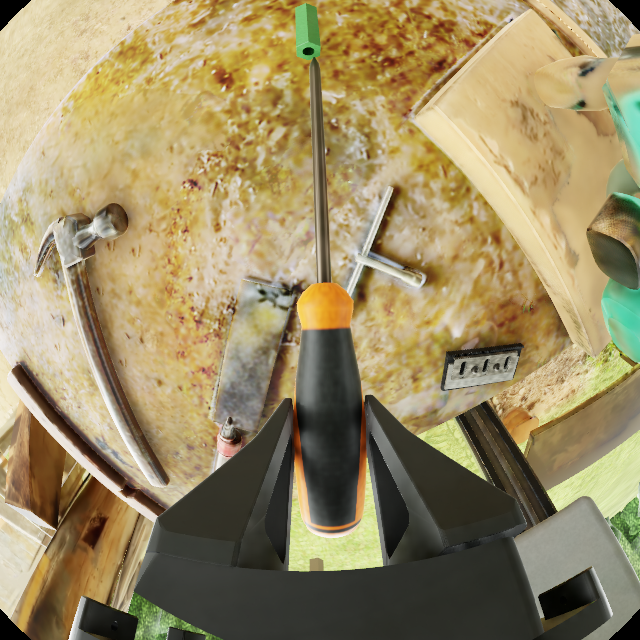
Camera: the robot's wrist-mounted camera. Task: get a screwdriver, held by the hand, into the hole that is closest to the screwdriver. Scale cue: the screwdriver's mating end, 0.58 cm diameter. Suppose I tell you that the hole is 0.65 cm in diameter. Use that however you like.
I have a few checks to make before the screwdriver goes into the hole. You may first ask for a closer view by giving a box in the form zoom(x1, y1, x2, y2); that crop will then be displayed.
zoom(280, 0, 380, 100)
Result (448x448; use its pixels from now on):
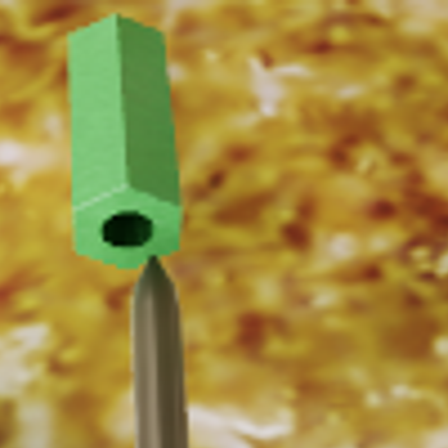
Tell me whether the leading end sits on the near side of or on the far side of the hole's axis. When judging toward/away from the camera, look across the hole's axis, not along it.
Far side
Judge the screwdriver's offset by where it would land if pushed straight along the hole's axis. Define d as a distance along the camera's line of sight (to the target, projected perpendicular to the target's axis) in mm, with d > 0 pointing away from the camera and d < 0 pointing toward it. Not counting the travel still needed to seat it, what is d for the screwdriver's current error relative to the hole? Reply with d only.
4.0
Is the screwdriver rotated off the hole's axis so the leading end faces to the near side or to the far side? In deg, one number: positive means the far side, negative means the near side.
1
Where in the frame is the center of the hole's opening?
x=127, y=230
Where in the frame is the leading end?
x=153, y=257
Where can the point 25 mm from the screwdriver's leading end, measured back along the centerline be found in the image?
x=159, y=389
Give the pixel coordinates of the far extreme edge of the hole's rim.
x=128, y=248
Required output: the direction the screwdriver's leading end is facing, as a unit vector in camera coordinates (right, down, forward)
[-0.04, -1.00, -0.01]
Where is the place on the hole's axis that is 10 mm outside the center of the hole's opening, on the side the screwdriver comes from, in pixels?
x=130, y=279
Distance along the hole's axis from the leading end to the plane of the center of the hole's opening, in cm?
0.13 cm
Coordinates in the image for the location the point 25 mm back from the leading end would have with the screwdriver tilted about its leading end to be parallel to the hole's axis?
x=163, y=390
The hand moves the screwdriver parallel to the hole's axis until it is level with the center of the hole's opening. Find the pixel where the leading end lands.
x=152, y=251
